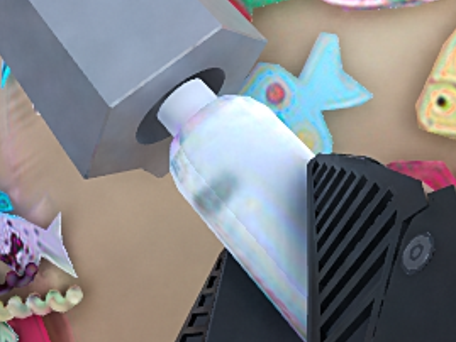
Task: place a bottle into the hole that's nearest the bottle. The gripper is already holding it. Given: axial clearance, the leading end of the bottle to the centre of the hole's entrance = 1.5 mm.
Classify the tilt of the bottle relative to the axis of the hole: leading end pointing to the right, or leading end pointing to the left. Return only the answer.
left

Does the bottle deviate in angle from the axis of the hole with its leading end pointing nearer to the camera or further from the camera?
nearer

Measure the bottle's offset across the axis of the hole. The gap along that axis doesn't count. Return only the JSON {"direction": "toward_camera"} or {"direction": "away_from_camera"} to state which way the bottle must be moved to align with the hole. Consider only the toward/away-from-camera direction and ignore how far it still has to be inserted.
{"direction": "away_from_camera"}
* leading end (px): (180, 99)
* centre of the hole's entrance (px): (182, 107)
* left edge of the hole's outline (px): (138, 143)
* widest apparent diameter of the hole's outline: 111 px
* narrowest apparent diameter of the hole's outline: 38 px
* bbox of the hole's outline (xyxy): [135, 67, 224, 144]
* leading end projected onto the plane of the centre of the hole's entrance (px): (176, 95)
